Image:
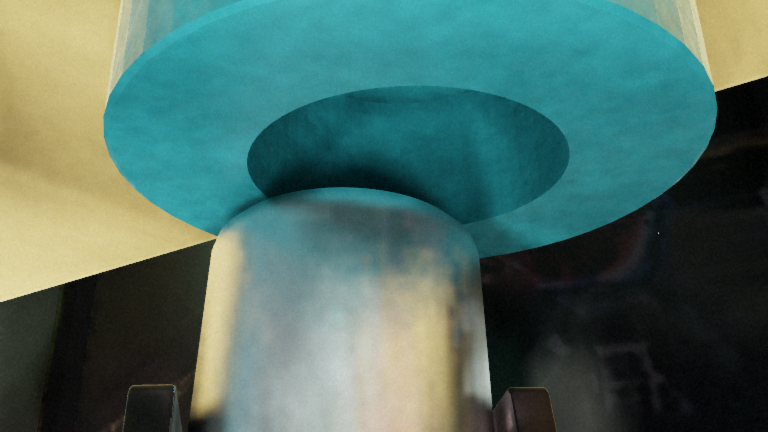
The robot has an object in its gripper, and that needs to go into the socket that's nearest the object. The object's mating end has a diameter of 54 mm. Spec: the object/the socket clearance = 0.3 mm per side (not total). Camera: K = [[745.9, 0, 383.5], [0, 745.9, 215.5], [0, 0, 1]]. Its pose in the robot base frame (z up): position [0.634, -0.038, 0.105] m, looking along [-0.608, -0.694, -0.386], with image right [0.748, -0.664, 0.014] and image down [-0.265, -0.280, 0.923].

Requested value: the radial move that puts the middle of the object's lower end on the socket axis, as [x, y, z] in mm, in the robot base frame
[26.4, 12.2, 0.0]

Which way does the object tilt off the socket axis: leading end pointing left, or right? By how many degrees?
Right, 1 deg

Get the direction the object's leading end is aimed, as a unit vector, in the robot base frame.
[-0.05, -0.07, -1.00]

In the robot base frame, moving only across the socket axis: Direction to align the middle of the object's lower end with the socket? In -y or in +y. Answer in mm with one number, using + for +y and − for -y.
12.2

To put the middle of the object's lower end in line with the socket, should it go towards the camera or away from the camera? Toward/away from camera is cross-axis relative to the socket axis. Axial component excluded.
Towards

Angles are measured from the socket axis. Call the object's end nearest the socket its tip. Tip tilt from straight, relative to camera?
5° away from the camera.

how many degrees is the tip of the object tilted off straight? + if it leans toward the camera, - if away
-5°

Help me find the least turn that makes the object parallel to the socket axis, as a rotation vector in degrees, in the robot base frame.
[4, -3, 0]

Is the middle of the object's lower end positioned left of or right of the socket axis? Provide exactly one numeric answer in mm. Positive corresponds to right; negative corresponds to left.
-11.5
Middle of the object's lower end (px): [346, 241]
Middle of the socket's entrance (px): [407, 172]
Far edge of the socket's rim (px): [402, 230]
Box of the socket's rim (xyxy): [247, 85, 569, 230]
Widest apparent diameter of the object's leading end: 240 px
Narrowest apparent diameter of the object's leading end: 104 px
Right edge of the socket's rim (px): [565, 170]
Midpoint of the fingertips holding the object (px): [341, 390]
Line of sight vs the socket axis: 64 deg
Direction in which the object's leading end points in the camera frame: [0.00, -0.89, 0.46]
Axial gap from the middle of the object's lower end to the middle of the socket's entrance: 2.5 mm
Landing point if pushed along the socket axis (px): [346, 229]
